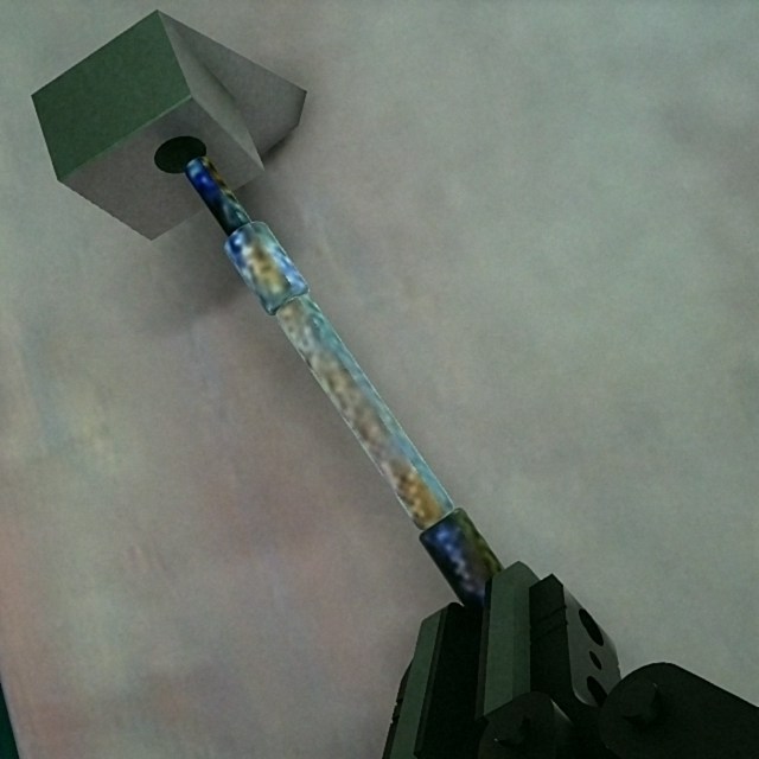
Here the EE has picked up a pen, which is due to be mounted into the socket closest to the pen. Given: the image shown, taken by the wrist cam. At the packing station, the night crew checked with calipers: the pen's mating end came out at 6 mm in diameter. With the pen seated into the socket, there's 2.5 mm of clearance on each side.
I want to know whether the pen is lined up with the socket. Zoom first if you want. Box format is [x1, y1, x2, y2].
[130, 110, 300, 280]
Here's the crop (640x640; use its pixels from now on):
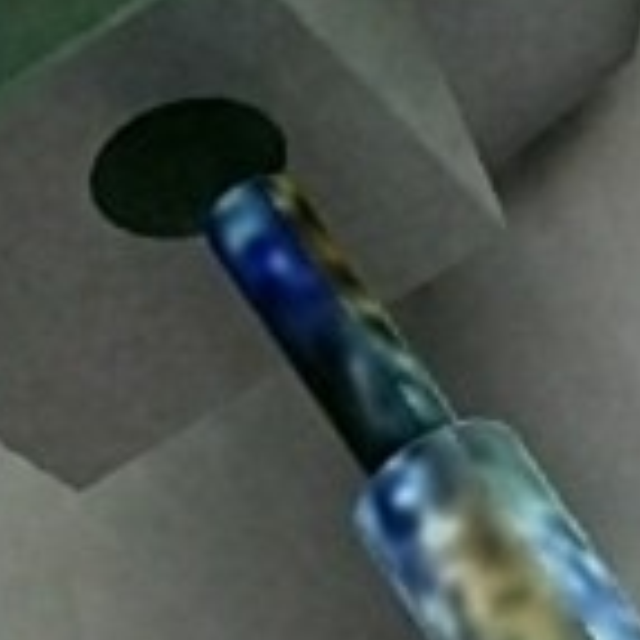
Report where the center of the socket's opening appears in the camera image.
[189, 170]
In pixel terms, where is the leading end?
[244, 203]
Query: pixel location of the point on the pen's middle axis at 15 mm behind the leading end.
[386, 411]
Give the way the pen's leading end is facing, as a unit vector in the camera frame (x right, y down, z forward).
[-0.56, -0.81, 0.15]
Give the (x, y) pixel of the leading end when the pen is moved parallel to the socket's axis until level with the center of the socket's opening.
[237, 187]
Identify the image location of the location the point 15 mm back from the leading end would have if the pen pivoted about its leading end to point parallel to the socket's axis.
[327, 413]
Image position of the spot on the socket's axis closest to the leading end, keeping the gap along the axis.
[195, 185]
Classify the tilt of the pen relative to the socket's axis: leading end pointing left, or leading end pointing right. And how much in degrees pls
12° left
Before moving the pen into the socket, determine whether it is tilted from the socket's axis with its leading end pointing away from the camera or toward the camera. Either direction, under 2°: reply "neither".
toward
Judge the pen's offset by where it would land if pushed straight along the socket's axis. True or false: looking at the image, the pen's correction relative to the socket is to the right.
False
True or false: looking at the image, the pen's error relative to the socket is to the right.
True
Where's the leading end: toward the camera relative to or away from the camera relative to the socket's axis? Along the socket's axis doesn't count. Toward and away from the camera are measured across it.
away
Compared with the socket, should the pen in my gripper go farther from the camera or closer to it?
It should go closer to the camera.
